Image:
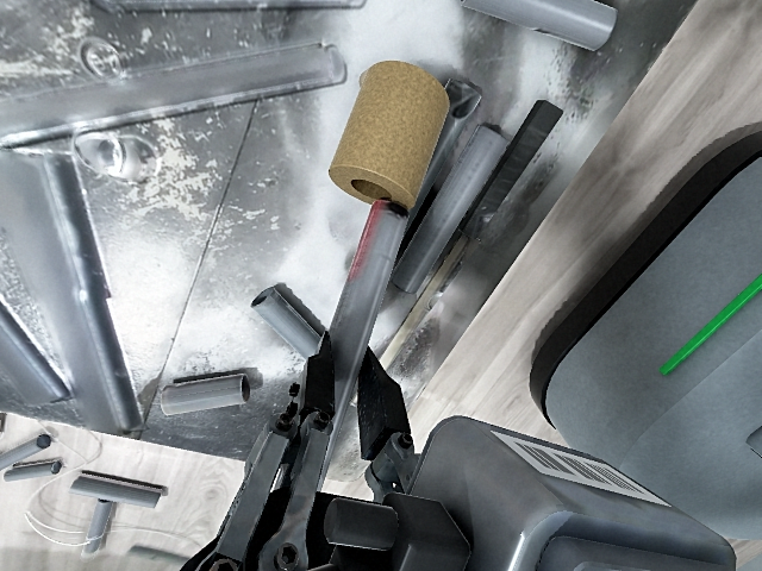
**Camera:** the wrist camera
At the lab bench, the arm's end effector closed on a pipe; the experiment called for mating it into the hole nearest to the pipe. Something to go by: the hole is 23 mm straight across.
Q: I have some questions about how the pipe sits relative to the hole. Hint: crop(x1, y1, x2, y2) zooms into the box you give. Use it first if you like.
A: crop(280, 90, 500, 310)
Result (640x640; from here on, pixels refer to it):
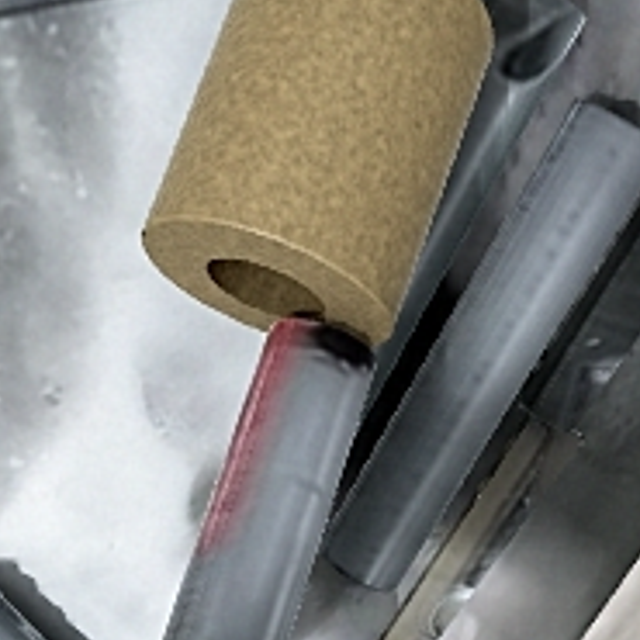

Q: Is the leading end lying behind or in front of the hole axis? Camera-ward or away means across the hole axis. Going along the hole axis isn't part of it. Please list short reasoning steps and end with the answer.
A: Leading end at (322, 348), hole at (265, 290)
Gap along the axis ≈ 3.4 mm
Pushed straight in, it lands at (328, 332)
Its miss has a component of 15.9 px away from the viewer
Scale that way ≈ 1.77 px/mm
Offset = 15.9 / 1.77 = 9.0 mm
Final answer: behind

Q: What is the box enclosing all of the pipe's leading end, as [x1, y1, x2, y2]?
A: [269, 319, 376, 375]

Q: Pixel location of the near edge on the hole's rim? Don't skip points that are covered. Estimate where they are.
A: (271, 268)

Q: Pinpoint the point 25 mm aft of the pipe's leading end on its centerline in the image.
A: (282, 468)

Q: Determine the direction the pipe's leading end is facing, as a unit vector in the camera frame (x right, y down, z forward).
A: [0.30, -0.93, 0.19]

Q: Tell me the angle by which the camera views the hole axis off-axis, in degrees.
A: 71°

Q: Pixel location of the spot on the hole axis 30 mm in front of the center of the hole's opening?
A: (208, 443)

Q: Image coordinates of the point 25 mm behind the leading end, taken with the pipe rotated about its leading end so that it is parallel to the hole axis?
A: (278, 469)
